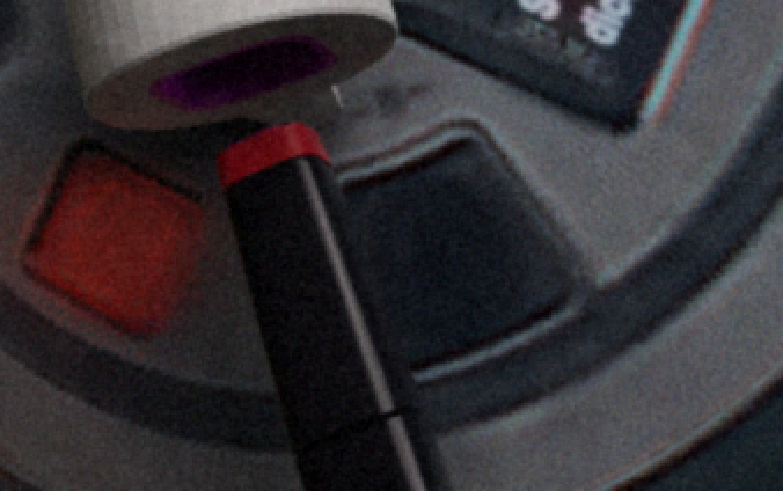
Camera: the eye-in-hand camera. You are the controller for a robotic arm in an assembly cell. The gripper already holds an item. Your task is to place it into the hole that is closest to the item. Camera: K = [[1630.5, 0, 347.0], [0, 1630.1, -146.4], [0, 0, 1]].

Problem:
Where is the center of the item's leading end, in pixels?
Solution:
x=266, y=143
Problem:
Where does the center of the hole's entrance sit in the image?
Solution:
x=245, y=74
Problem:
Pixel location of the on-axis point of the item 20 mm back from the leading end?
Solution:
x=316, y=295
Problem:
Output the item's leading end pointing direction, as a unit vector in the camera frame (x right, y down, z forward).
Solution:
[-0.32, -0.83, 0.45]
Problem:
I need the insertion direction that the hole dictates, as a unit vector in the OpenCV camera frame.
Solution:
[-0.26, -0.89, 0.38]
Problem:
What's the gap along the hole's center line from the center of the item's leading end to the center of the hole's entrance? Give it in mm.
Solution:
6.8 mm
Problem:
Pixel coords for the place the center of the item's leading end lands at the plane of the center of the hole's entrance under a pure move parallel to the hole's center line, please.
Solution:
x=253, y=92
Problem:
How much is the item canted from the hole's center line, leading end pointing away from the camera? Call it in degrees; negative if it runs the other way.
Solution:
+5
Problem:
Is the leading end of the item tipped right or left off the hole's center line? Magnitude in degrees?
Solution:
4 degrees left
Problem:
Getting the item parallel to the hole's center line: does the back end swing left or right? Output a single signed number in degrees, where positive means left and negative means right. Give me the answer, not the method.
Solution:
+4
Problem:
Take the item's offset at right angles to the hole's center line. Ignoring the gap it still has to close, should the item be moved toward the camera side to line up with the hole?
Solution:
Yes
